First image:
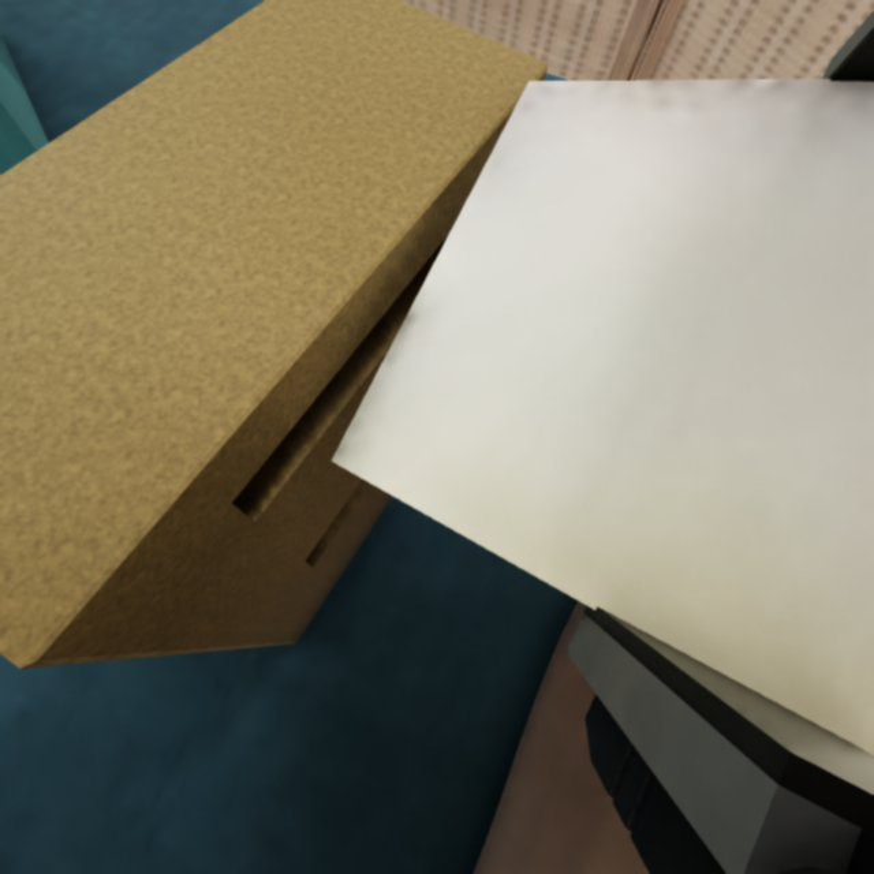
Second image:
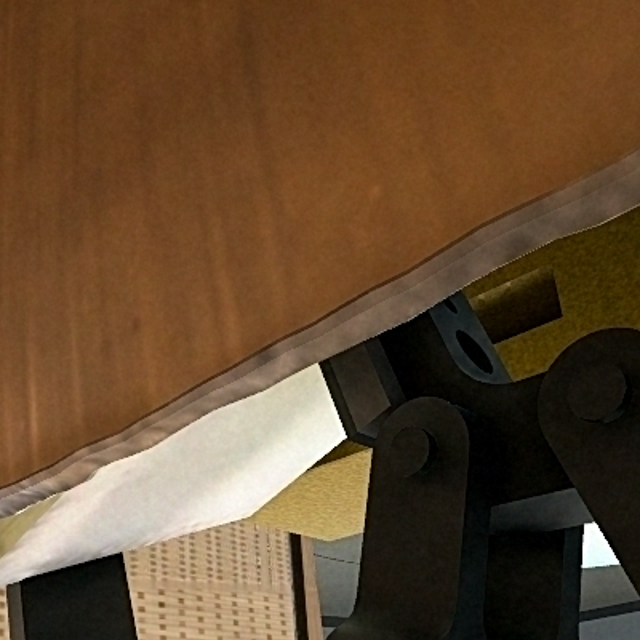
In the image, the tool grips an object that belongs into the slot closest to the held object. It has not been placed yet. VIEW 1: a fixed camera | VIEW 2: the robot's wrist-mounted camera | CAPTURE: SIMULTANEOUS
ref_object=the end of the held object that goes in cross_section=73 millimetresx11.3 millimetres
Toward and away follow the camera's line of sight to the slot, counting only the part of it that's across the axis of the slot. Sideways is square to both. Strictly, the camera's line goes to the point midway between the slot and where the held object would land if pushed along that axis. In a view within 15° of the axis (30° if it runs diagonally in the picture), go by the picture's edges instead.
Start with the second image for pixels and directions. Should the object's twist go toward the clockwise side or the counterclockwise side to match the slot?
clockwise
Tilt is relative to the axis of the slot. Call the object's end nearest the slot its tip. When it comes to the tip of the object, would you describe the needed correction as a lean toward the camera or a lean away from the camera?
Toward
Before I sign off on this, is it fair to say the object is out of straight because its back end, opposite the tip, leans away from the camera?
No
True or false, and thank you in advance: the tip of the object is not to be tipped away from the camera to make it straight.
True
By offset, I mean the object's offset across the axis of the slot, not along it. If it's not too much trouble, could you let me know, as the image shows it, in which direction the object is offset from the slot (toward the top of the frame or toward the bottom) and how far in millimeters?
Toward the bottom of the frame, 16 mm
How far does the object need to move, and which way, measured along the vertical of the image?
16 mm toward the top
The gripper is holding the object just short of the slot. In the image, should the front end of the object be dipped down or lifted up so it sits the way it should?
down
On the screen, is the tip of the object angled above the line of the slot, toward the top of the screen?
Yes
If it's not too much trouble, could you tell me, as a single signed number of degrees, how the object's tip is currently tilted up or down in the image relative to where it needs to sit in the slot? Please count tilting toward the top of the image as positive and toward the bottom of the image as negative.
+13°
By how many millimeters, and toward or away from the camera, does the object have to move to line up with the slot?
1 mm toward the camera.
